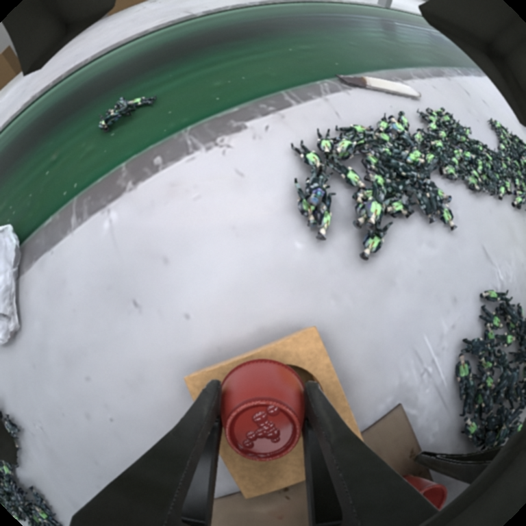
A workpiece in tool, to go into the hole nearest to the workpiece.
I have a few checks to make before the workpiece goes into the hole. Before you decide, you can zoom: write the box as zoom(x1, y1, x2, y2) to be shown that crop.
zoom(160, 240, 390, 470)
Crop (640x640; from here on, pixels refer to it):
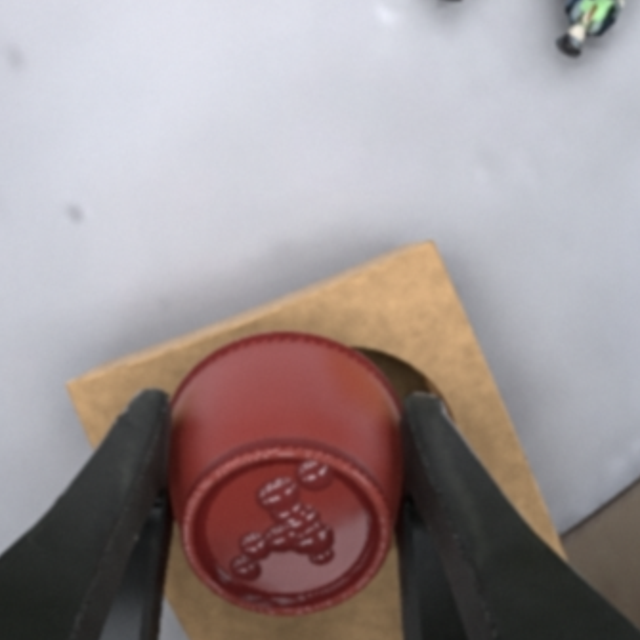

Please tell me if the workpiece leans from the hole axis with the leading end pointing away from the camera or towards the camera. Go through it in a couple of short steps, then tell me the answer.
If it were straight, the workpiece would be seen about 16° from end-on
It's seen about 22° from end-on
Its rear end leans 22 - 16 = 6° away from the camera, so its leading end points towards the camera
Final answer: towards

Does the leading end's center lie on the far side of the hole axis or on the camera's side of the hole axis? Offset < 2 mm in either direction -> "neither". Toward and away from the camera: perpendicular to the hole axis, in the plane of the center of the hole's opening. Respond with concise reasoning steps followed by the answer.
Leading end at (285, 443), hole at (342, 459)
Gap along the axis ≈ 5.4 mm
Pushed straight in, it lands at (284, 435)
Its miss has a component of 33.5 px towards the camera
Scale that way ≈ 5.46 px/mm
Offset = 33.5 / 5.46 = 6.1 mm
Final answer: camera's side

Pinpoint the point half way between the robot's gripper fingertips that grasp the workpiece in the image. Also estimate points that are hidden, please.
(286, 421)

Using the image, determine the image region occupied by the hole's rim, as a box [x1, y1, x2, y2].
[222, 346, 458, 561]

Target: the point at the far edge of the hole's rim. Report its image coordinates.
(361, 559)

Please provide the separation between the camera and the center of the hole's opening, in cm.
12.1 cm

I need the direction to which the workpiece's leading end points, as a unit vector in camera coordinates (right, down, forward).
[-0.01, 0.17, 0.99]

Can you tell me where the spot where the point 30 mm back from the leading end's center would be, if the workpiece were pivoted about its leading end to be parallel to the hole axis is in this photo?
(287, 507)
